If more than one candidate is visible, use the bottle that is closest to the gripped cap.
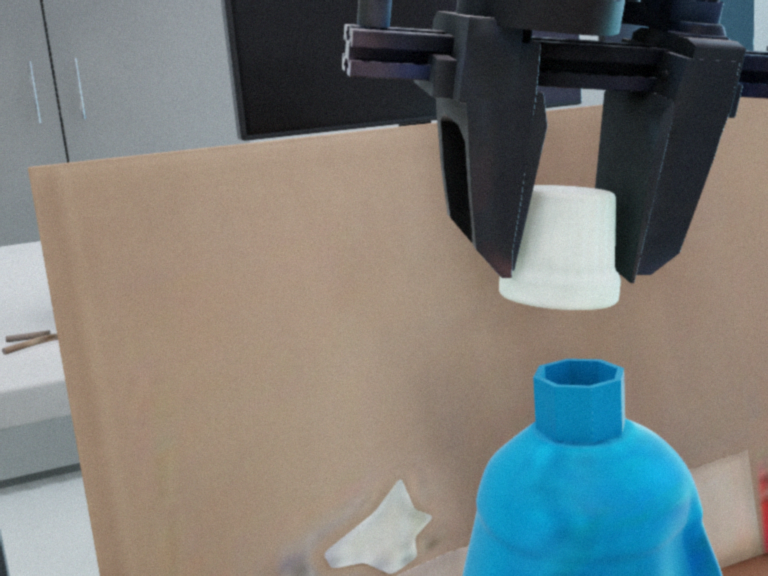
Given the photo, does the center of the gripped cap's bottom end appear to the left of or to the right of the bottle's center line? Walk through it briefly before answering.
Leading end at [557, 297], bottle at [578, 372]
Gap along the axis ≈ 18.3 mm
Pushed straight on, it lands at [561, 376]
Its miss has a component of 17.9 px to the left
Scale that way ≈ 4.53 px/mm
Offset = 17.9 / 4.53 = 4.0 mm
Answer: Left
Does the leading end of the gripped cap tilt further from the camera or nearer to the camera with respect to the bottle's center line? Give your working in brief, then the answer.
Leading end at [557, 297]
20 mm back along its center line: [565, 207]
If it were straight, that would be at [554, 207]
The difference has a component of 0.7 px further from the camera
At about 0.72 px/mm, that's 0.7 / 0.72 = 1.0 mm
Its upper end leans asin(1.0 / 20) = 3° that way, so its leading end points nearer to the camera
Answer: Nearer
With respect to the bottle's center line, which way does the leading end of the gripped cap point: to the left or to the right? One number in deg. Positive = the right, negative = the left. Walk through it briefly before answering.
Leading end at [557, 297]
20 mm back along its center line: [565, 207]
If it were straight, that would be at [554, 207]
The difference has a component of 11.2 px to the right
At about 4.75 px/mm, that's 11.2 / 4.75 = 2.4 mm
Its upper end leans asin(2.4 / 20) = 7° that way, so its leading end points to the left
Answer: -7
